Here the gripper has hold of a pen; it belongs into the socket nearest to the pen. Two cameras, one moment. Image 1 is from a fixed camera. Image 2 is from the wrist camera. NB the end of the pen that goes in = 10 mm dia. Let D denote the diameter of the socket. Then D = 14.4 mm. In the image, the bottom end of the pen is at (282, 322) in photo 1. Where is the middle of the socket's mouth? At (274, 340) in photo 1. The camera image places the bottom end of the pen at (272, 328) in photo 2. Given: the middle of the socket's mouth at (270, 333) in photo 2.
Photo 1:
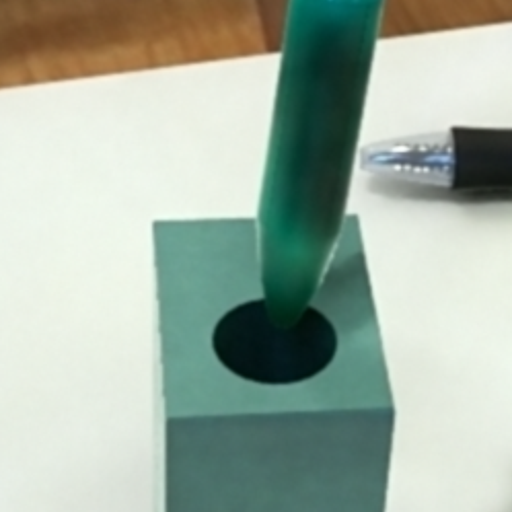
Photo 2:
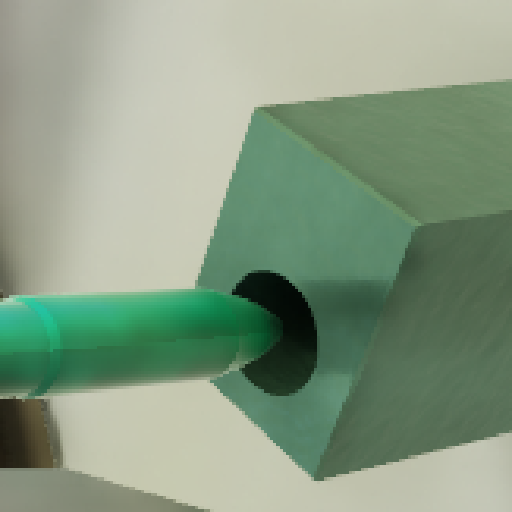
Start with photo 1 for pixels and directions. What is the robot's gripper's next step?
Tilt the pen's tail end 6 deg left and 13 deg towards the camera, pivoting on its leading end. Shift the pen 1.7 mm towards the camera. Then push it straight in.
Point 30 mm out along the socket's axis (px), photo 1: (285, 133)
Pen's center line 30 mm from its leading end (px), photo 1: (322, 86)
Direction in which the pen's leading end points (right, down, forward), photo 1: [-0.16, 0.89, 0.42]
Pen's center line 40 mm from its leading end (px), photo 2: (34, 346)
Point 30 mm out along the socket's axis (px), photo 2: (59, 373)
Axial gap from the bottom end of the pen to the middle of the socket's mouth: 1.2 mm
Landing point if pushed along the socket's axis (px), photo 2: (280, 326)
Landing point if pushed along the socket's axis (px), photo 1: (282, 330)
